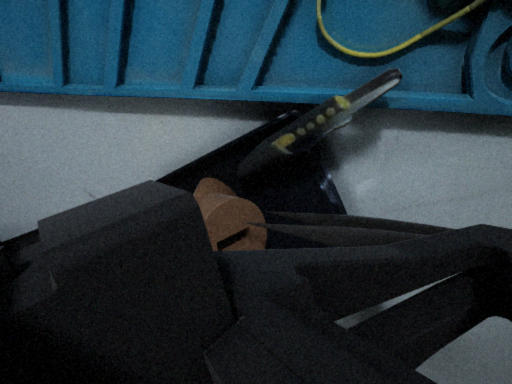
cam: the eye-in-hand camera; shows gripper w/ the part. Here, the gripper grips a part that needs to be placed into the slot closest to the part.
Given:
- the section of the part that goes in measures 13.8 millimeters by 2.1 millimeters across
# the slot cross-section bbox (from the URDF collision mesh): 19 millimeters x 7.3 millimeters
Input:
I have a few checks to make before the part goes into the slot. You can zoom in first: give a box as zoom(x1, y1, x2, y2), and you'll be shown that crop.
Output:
zoom(150, 100, 360, 310)
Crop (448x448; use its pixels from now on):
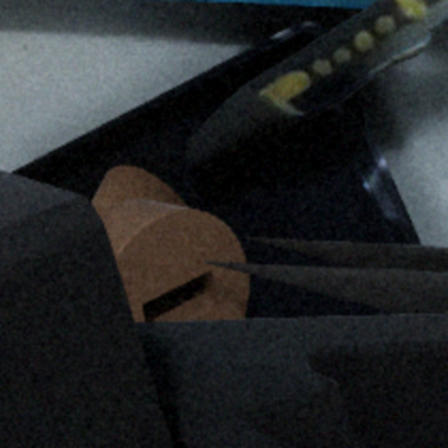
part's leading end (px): (226, 249)
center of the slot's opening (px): (181, 301)
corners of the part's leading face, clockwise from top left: (204, 260), (245, 235), (246, 239), (204, 263)
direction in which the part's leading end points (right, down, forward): [-0.74, -0.06, 0.67]
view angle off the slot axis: 39.4°
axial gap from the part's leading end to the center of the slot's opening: 6 mm
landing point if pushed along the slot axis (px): (208, 244)
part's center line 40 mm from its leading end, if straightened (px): (381, 292)
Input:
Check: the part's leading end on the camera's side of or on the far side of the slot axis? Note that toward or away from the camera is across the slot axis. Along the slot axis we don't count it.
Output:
far side
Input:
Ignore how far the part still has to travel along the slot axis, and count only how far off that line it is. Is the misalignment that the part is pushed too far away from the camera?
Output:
Yes
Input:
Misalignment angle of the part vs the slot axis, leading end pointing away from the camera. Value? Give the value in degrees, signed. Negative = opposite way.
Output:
-6.2
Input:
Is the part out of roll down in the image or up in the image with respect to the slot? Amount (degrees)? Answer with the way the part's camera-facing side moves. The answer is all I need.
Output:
up, 0.4°
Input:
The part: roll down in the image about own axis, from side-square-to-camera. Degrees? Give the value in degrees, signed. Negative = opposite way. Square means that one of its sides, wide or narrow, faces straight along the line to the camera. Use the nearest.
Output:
28.2
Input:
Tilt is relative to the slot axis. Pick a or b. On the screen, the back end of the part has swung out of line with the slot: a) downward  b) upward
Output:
b
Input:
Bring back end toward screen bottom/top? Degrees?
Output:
Toward screen bottom, 5.4°
